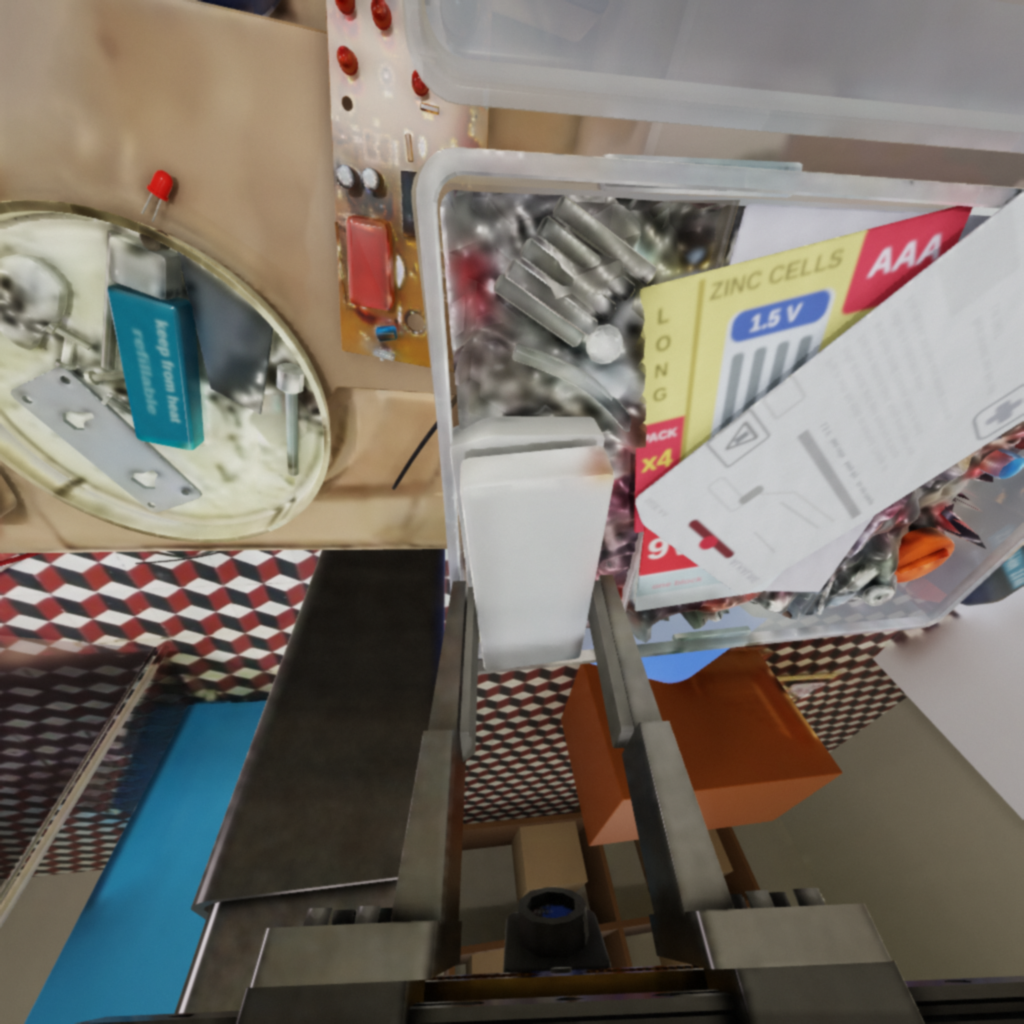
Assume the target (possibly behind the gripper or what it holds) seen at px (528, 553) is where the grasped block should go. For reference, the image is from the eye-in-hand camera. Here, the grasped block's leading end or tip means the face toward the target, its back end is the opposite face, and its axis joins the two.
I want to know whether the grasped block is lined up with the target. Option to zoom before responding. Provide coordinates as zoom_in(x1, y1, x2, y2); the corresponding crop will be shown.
zoom_in(330, 310, 700, 680)
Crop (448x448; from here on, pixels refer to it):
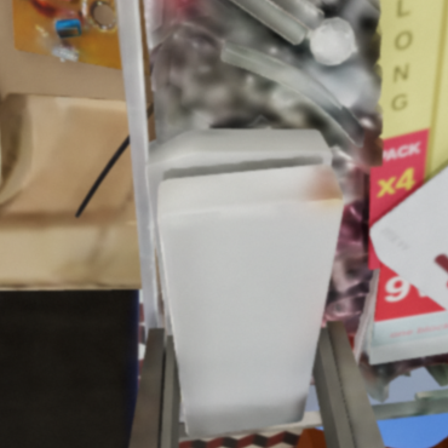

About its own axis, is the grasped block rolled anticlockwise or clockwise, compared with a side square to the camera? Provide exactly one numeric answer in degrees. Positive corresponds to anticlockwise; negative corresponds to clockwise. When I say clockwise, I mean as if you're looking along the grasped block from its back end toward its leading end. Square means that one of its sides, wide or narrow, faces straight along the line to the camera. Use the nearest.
-8.7

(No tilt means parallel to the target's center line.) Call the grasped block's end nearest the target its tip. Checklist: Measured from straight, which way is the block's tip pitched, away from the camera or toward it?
The tip is pitched 4.1° toward the camera.

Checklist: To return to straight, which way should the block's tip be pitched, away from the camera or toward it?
The tip should be pitched 4.1° away from the camera.

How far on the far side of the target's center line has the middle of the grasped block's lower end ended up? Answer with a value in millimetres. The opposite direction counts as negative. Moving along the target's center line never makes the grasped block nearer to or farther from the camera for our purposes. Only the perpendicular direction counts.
0.0

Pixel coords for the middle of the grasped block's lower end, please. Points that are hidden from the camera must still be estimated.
(243, 310)

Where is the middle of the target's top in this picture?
(239, 294)

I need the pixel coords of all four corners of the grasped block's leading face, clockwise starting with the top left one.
(156, 179), (334, 163), (297, 391), (185, 405)

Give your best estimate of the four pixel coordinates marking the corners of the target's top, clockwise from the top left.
(142, 157), (337, 143), (303, 383), (173, 399)

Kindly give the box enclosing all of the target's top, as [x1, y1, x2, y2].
[142, 143, 337, 399]

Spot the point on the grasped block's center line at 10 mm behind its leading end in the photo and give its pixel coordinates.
(250, 342)

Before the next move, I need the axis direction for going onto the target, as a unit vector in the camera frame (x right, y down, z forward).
[-0.13, -0.61, 0.79]

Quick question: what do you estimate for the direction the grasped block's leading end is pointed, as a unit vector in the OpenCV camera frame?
[-0.13, -0.66, 0.74]

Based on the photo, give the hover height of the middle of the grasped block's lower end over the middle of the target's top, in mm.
6.2

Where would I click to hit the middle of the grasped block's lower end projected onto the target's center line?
(243, 311)

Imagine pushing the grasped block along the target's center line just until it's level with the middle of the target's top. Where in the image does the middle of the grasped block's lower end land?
(240, 294)

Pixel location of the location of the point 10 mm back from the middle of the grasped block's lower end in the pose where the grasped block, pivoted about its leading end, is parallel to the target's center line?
(250, 340)

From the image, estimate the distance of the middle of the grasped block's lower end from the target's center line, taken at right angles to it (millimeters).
0.0
